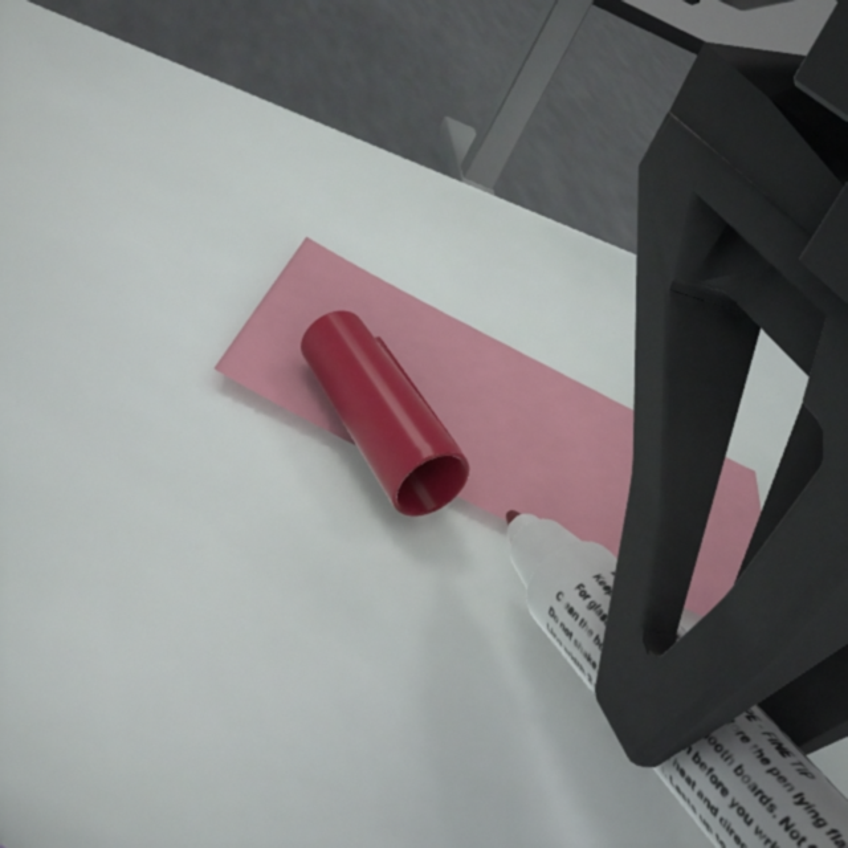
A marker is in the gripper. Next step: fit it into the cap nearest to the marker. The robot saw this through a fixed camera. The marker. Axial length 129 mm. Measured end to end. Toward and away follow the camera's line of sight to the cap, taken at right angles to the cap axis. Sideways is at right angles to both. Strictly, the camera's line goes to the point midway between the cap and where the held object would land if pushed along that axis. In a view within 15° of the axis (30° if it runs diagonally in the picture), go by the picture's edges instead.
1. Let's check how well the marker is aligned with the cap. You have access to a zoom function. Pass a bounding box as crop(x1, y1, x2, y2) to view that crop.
crop(350, 370, 650, 670)
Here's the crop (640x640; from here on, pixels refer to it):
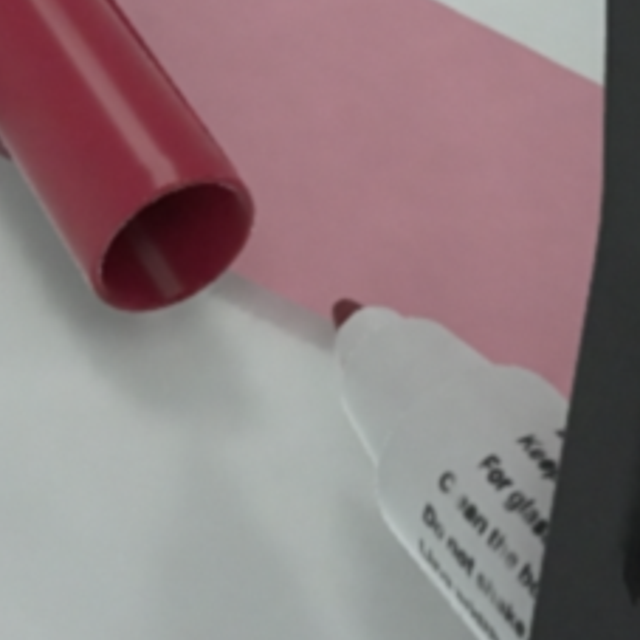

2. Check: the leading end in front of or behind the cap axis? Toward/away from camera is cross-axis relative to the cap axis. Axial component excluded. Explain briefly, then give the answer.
Leading end at (336, 303), cap at (175, 246)
Gap along the axis ≈ 9.9 mm
Pushed straight in, it lands at (279, 223)
Its miss has a component of 41.1 px away from the viewer
Scale that way ≈ 6.82 px/mm
Offset = 41.1 / 6.82 = 6.0 mm
So: behind

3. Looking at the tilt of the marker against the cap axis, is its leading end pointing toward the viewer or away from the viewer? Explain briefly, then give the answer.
If it were straight, the marker would be seen about 57° from end-on
It's seen about 38° from end-on
Its rear end leans 57 - 38 = 19° toward the viewer, so its leading end points away from the viewer
So: away

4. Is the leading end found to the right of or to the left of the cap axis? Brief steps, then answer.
Leading end at (336, 303), cap at (175, 246)
Gap along the axis ≈ 9.9 mm
Pushed straight in, it lands at (279, 223)
Its miss has a component of 98.6 px to the right
Scale that way ≈ 11.78 px/mm
Offset = 98.6 / 11.78 = 8.4 mm
So: right
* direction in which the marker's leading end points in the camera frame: [-0.36, -0.41, 0.84]
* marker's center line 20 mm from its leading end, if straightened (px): (461, 475)
